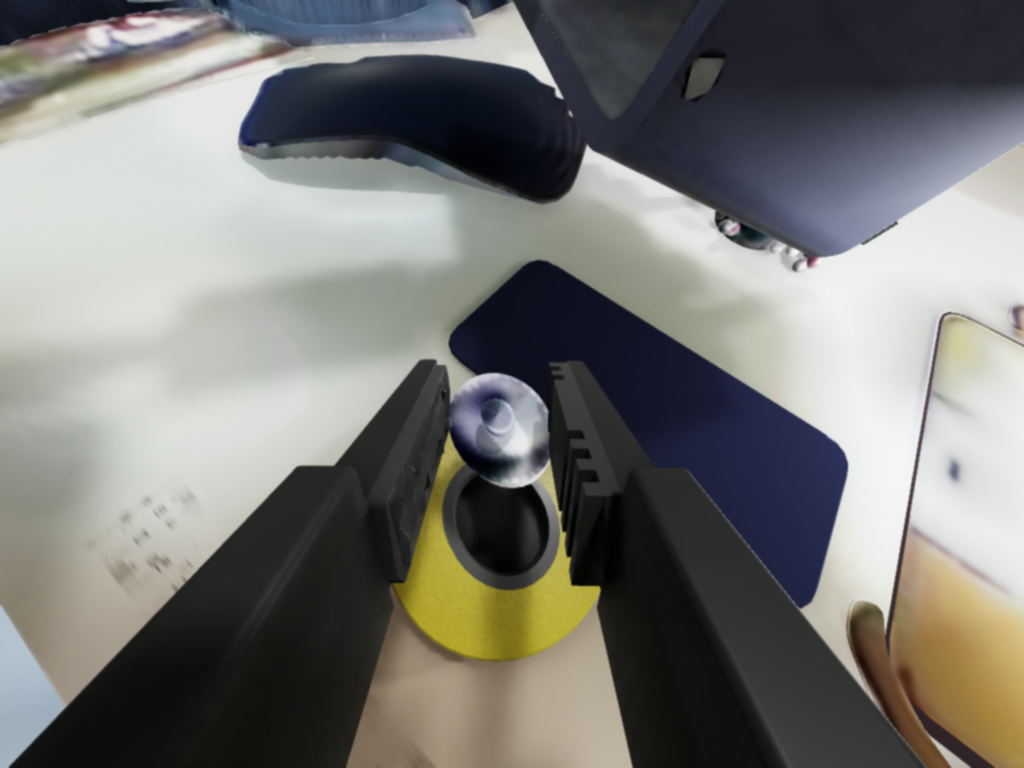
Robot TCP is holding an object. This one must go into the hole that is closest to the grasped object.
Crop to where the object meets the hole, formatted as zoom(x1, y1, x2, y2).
zoom(350, 360, 660, 670)
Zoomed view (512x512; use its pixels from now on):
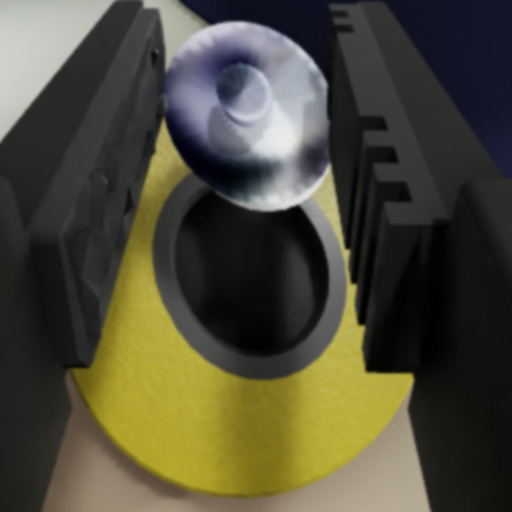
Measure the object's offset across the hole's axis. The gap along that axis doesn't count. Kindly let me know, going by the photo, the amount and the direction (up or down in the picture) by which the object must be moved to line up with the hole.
Down, 16.8 mm
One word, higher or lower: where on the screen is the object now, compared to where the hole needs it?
higher
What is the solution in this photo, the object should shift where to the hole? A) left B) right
B
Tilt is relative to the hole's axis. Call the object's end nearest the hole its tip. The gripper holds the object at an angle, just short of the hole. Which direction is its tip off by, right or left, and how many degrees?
Right, 4.9 degrees
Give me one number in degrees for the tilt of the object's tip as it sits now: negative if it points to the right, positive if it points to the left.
-4.9°
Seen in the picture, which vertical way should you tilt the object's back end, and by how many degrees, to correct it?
Up, 6.7°
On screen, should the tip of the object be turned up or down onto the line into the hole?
down
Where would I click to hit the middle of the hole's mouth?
x=249, y=260
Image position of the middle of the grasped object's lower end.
x=254, y=124
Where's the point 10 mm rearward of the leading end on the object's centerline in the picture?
x=252, y=111
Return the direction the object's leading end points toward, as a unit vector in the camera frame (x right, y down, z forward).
[0.00, 0.32, 0.95]
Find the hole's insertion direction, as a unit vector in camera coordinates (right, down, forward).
[-0.08, 0.43, 0.90]
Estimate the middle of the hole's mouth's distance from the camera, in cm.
9.9 cm
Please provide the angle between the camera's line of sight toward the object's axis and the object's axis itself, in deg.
9.6°
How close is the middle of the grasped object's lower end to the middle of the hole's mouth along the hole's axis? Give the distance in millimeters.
Hard to tell from nearly end-on: roughly 22 to 33 mm. A side view would settle it.
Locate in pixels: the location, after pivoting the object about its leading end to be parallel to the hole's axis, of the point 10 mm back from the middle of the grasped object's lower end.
x=259, y=102
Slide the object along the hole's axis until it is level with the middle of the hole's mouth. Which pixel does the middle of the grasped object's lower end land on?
x=246, y=163
